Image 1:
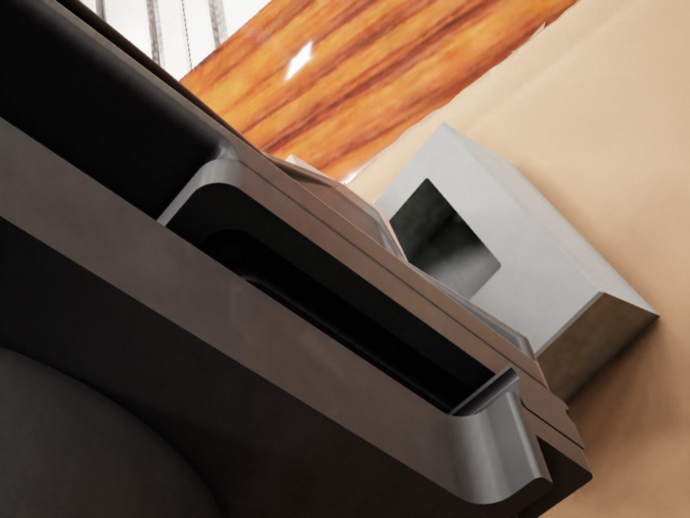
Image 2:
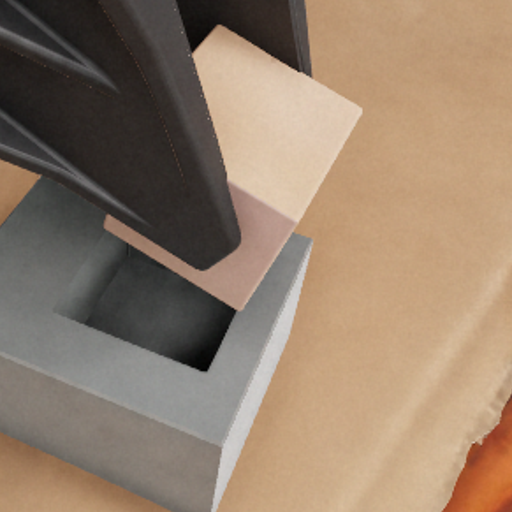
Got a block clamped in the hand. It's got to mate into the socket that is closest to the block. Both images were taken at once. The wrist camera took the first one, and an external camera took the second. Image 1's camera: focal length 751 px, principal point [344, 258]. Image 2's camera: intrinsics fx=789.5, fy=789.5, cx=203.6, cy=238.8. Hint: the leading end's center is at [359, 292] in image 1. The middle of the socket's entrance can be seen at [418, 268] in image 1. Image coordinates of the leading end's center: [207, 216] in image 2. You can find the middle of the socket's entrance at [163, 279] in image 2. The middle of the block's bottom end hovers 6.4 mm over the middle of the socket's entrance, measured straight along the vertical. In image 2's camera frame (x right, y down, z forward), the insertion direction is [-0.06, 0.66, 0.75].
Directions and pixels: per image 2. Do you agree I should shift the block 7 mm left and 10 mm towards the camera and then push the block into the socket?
No. Tilt the block's tail end 11.9° left and 7.2° away from the camera, pivoting on its leading end. Roll it 4.0° counterclockwise, as seen from its tail end. Then make that move, and push it straight in.
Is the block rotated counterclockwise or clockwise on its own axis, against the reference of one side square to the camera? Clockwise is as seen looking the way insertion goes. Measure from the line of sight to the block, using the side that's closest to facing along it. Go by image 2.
clockwise
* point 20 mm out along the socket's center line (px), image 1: [361, 249]
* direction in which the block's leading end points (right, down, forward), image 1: [0.71, 0.38, 0.59]
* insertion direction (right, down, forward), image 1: [0.64, 0.20, 0.74]
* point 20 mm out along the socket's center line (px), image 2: [166, 204]
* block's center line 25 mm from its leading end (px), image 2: [248, 130]
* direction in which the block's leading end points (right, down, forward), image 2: [-0.26, 0.53, 0.81]
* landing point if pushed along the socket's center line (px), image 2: [204, 239]
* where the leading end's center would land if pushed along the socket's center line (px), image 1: [376, 296]
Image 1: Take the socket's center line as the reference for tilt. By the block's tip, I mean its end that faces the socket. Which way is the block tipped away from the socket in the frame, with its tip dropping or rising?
dropping
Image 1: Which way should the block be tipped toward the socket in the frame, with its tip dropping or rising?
rising
